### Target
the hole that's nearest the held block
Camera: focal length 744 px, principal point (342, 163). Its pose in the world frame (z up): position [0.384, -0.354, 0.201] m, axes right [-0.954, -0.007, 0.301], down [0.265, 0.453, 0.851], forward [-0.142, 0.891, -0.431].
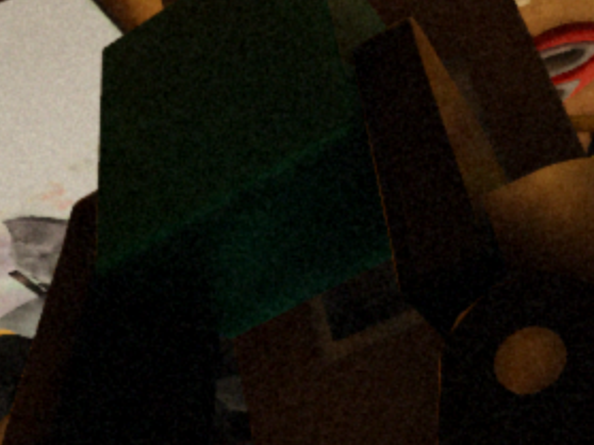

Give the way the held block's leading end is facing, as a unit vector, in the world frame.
[-0.45, 0.87, 0.21]
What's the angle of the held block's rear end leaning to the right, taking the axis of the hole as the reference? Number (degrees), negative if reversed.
-8.9
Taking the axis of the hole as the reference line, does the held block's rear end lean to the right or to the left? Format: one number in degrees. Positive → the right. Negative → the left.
-8.9
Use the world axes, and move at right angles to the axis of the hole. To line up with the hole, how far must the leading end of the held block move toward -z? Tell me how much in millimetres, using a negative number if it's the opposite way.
2.5
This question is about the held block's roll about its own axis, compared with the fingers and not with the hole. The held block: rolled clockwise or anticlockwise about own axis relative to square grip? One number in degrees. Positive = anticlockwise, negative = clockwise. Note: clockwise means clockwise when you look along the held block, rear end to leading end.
-1.3
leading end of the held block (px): (316, 179)
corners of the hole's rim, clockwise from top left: (281, 150), (451, 75), (529, 268), (332, 341)
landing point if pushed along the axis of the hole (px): (377, 227)
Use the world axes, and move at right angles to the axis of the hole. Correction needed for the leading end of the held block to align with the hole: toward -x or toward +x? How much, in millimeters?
3.7 mm -x
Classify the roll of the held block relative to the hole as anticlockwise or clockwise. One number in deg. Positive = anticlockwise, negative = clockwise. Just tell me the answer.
-0.3
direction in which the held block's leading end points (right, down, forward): [0.49, 0.45, 0.75]
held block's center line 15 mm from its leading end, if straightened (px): (265, 140)
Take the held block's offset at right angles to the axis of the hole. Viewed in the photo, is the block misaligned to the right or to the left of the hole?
Left
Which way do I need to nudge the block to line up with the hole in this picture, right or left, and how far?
Right, 2.9 mm
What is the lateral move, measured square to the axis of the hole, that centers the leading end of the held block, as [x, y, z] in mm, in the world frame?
[-3.7, -1.5, -2.5]
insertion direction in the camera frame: [0.36, 0.32, 0.88]
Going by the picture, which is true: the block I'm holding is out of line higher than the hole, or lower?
lower
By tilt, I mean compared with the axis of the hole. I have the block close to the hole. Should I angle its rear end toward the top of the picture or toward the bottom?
Bottom
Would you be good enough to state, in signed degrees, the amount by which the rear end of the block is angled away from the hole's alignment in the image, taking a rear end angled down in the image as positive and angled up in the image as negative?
-9.8°
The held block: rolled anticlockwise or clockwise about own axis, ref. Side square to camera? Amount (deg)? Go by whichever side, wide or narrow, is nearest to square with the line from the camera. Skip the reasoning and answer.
31.1° clockwise
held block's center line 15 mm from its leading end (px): (249, 124)
